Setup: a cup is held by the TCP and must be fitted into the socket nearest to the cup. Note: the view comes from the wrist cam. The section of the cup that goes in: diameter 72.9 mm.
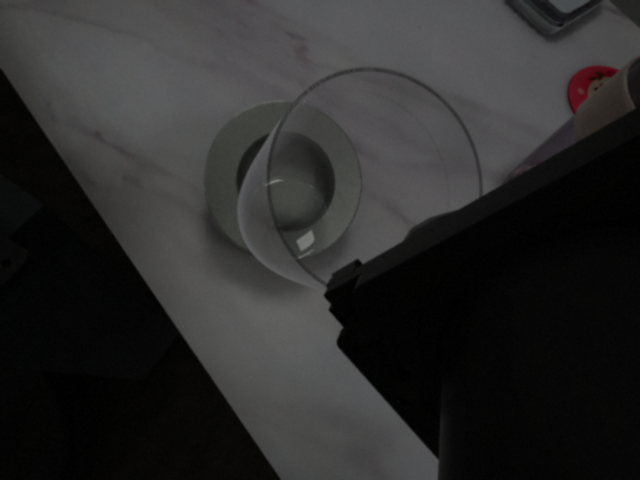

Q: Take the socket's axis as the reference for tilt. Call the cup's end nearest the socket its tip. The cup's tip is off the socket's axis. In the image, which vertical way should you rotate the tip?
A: Up
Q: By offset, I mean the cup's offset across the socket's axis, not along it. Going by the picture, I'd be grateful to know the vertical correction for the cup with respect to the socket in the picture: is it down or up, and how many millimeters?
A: Up, 26.6 mm
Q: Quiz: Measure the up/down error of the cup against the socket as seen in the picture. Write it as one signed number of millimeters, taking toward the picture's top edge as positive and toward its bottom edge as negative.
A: -26.6 mm
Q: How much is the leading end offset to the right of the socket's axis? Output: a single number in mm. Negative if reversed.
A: -2.2
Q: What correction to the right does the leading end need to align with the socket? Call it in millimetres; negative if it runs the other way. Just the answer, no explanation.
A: 2.2
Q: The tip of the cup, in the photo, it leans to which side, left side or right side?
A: left
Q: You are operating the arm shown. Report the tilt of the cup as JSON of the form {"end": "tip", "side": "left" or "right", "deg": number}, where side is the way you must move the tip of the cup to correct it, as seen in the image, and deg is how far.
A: {"end": "tip", "side": "right", "deg": 2}
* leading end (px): (286, 218)
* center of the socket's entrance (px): (287, 182)
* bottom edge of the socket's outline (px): (287, 232)
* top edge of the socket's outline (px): (287, 131)
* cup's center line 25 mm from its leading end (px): (295, 215)
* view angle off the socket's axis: 12°
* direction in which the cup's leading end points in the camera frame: [-0.30, 0.03, 0.95]
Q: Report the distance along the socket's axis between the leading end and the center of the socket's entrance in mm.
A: Hard to tell from nearly end-on: probably 0 to 12 mm. A side view would settle it.
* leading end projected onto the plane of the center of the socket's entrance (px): (284, 218)
